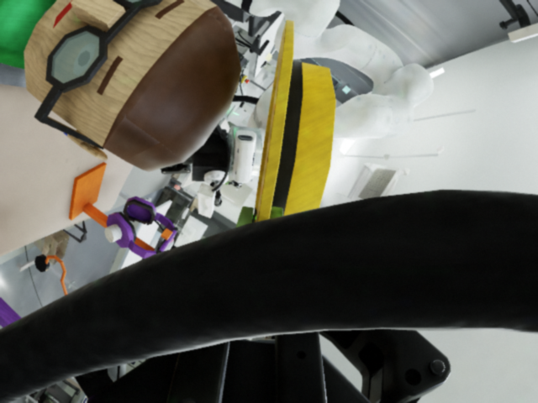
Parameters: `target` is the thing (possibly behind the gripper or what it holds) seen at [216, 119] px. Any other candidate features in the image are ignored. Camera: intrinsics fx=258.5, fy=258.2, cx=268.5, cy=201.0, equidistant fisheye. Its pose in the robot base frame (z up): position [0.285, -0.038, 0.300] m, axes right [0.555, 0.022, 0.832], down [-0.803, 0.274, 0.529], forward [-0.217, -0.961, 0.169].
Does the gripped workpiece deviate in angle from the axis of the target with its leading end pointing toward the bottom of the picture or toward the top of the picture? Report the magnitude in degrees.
down, 25°
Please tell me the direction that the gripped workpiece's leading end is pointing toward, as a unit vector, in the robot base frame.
[-0.42, 0.00, -0.91]
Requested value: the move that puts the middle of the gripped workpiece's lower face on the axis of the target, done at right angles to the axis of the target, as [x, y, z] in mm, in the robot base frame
[0.7, -0.1, 0.0]
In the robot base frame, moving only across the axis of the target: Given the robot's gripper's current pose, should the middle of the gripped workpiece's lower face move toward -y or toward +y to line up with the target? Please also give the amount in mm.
Unclear from this view: somewhere between 12.0 mm -y and 6.0 mm +y. A closer look or another angle would help.
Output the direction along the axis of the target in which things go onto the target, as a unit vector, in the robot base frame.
[0.00, 0.00, -1.00]
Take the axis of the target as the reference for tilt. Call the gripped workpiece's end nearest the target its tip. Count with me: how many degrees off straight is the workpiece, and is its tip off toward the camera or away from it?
2 degrees, away from the camera.
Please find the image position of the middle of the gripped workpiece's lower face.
[264, 151]
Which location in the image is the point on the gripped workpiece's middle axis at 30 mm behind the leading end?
[301, 156]
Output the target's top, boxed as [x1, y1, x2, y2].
[197, 87, 235, 149]
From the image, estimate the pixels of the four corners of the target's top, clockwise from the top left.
[235, 87], [232, 104], [201, 149], [197, 139]
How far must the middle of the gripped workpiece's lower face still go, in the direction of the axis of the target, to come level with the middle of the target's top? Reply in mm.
45.2 mm
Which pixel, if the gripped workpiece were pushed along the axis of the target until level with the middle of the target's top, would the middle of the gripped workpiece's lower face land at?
[216, 120]
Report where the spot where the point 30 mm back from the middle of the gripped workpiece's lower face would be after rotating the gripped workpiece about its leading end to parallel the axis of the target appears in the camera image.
[295, 171]
